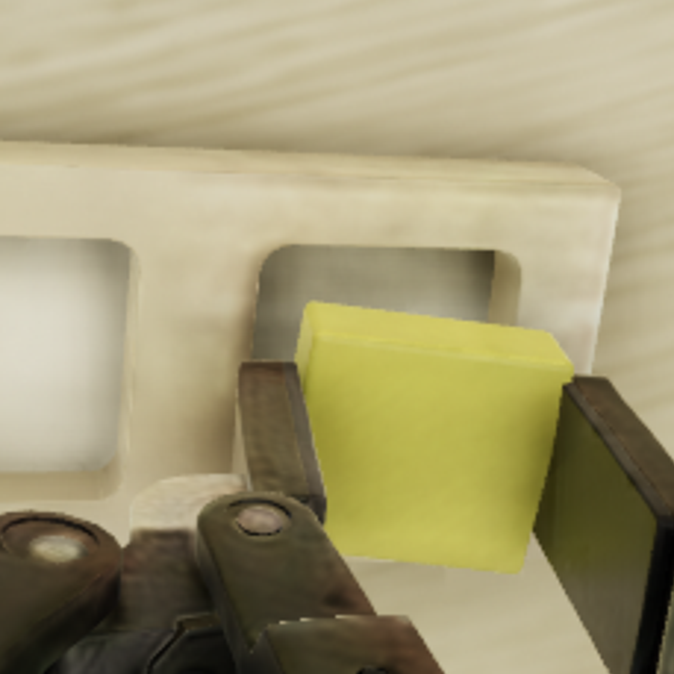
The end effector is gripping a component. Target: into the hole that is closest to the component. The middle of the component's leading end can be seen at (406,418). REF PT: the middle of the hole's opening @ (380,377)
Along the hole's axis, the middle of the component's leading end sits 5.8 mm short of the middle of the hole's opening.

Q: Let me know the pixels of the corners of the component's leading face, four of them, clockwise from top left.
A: (304,297), (552,329), (500,532), (265,505)
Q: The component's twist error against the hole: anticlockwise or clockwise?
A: The twist error is clockwise.
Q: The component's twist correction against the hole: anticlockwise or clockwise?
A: The twist correction is anticlockwise.
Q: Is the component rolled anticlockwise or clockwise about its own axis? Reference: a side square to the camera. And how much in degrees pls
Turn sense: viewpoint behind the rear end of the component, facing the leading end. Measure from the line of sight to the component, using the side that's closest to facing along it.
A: 31 degrees clockwise
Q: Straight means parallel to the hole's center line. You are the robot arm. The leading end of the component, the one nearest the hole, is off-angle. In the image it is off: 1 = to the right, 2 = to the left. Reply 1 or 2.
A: 1
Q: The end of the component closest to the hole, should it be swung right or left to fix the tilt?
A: It should be swung left.
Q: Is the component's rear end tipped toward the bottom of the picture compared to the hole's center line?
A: yes
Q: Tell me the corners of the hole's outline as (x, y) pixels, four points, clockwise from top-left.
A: (261,241), (527,250), (489,502), (236,502)
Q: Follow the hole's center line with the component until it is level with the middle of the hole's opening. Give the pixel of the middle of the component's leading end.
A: (392,401)
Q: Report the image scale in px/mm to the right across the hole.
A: 7.4
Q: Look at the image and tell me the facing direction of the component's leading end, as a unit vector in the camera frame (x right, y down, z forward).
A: [-0.03, -0.32, 0.95]
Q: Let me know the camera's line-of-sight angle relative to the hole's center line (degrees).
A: 28
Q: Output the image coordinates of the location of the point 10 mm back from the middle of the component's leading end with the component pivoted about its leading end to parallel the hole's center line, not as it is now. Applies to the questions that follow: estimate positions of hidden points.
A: (431,451)
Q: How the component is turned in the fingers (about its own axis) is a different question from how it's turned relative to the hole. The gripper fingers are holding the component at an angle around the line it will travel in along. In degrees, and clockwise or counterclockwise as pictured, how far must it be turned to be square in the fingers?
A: 6 degrees, counterclockwise
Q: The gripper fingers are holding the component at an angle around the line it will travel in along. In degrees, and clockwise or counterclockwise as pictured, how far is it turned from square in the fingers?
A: 6 degrees, clockwise
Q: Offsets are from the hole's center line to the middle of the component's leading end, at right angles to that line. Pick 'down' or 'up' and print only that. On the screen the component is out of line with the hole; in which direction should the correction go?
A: up
